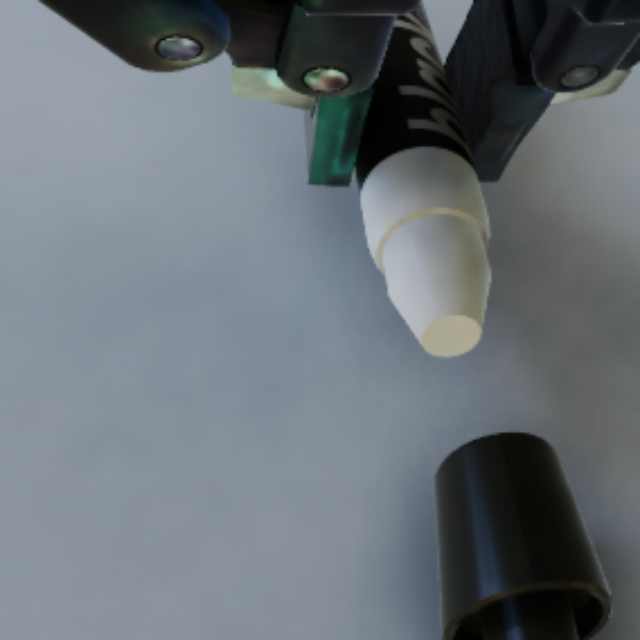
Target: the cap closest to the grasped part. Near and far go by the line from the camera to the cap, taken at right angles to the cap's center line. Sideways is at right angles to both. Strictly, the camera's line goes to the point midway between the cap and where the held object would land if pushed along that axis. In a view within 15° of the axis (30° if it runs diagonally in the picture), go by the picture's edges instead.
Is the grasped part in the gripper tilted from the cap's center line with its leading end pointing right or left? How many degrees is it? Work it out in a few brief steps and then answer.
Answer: Leading end at (451, 336)
50 mm back along its center line: (400, 112)
If it were straight, that would be at (395, 122)
The difference has a component of 6.8 px right
At about 5.95 px/mm, that's 6.8 / 5.95 = 1.1 mm
Its rear end leans asin(1.1 / 50) = 1° that way, so its leading end points left
Final answer: 1° left
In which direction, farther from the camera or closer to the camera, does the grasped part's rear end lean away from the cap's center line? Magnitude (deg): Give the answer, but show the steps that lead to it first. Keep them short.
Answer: Leading end at (451, 336)
50 mm back along its center line: (400, 112)
If it were straight, that would be at (395, 122)
The difference has a component of 8.6 px closer to the camera
At about 4.95 px/mm, that's 8.6 / 4.95 = 1.7 mm
Its rear end leans asin(1.7 / 50) = 2° that way, so its leading end points farther from the camera
Final answer: 2° closer
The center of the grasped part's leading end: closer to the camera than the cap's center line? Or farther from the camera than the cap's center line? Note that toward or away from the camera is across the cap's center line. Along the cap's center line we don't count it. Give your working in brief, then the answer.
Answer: Leading end at (451, 336), cap at (496, 471)
Gap along the axis ≈ 15.9 mm
Pushed straight in, it lands at (473, 432)
Its miss has a component of 43.7 px closer to the camera
Scale that way ≈ 4.77 px/mm
Offset = 43.7 / 4.77 = 9.2 mm
Final answer: closer
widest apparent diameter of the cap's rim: 115 px
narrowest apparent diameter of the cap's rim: 66 px
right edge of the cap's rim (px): (552, 457)
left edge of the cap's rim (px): (439, 485)
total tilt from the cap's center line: 2°
